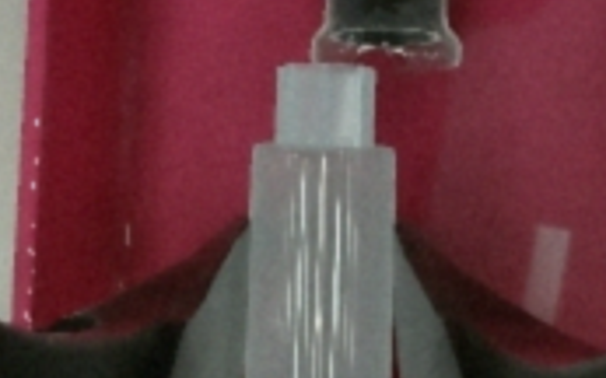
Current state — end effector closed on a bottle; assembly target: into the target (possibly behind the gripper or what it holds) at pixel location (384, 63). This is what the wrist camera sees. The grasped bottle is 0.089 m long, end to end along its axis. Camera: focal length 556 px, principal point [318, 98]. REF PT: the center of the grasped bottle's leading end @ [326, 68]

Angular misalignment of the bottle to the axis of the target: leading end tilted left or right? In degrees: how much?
Right, 0.1°

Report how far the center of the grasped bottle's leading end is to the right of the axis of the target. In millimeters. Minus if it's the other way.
-14.8

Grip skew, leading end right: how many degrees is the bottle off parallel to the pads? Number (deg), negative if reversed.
0.1

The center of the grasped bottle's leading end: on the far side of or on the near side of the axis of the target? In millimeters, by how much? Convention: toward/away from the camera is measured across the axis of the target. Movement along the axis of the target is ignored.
Can't tell exactly from this view: somewhere between 15.0 mm to the near side and 14.0 mm to the far side. A closer look or another angle would help.
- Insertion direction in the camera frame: [0.03, -1.00, 0.06]
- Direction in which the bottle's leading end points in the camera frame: [0.03, -1.00, 0.05]
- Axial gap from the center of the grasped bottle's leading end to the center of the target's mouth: 2.1 mm
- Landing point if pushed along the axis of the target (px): [326, 60]
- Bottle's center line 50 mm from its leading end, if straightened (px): [320, 268]
